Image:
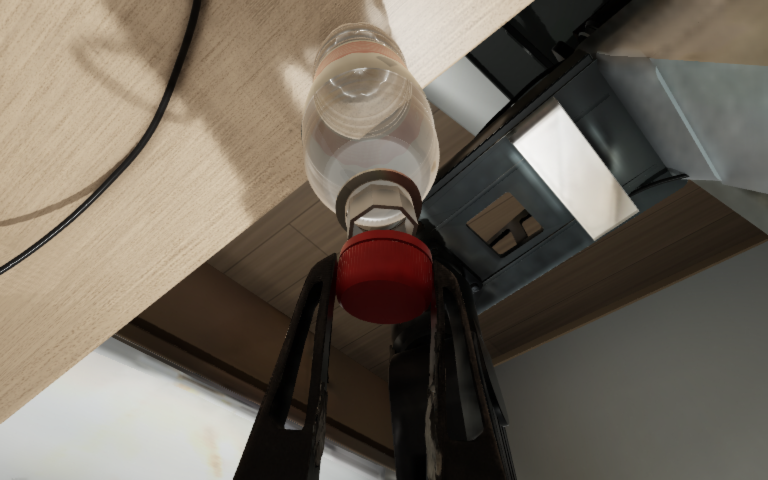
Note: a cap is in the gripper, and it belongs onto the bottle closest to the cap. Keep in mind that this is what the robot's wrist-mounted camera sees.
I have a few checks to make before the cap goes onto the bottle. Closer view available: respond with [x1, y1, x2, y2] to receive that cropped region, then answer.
[310, 150, 490, 330]
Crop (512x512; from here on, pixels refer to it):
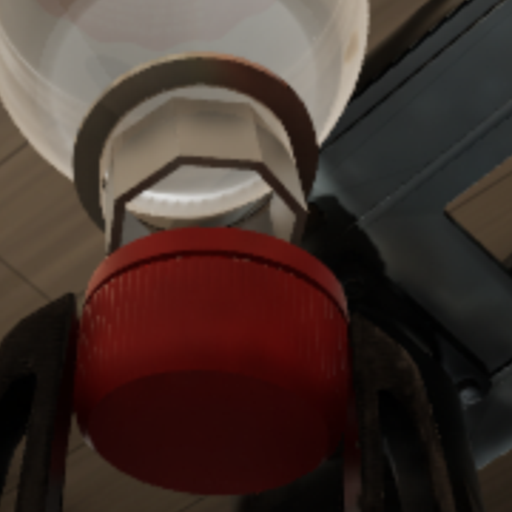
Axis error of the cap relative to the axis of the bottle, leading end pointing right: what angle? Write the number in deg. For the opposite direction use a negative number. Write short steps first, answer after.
Leading end at (216, 311)
10 mm back along its center line: (211, 383)
If it were straight, that would be at (224, 370)
The difference has a component of 14.6 px left
At about 8.98 px/mm, that's 14.6 / 8.98 = 1.6 mm
Its back end leans asin(1.6 / 10) = 9° that way, so its leading end points right
So: 9
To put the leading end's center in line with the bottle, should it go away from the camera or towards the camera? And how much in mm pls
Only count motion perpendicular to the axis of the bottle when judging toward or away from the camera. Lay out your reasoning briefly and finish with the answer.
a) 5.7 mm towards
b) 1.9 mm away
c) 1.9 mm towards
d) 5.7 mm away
Leading end at (216, 311), bottle at (206, 237)
Gap along the axis ≈ 11.8 mm
Pushed straight on, it lands at (207, 249)
Its miss has a component of 12.1 px away from the camera
Scale that way ≈ 6.33 px/mm
Offset = 12.1 / 6.33 = 1.9 mm
So: c
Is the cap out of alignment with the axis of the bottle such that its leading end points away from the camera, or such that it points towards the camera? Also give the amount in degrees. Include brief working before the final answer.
Leading end at (216, 311)
10 mm back along its center line: (211, 383)
If it were straight, that would be at (224, 370)
The difference has a component of 12.7 px away from the camera
At about 6.46 px/mm, that's 12.7 / 6.46 = 2.0 mm
Its back end leans asin(2.0 / 10) = 12° that way, so its leading end points towards the camera
So: Towards, 12°
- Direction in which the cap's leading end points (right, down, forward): [0.06, -0.77, 0.63]
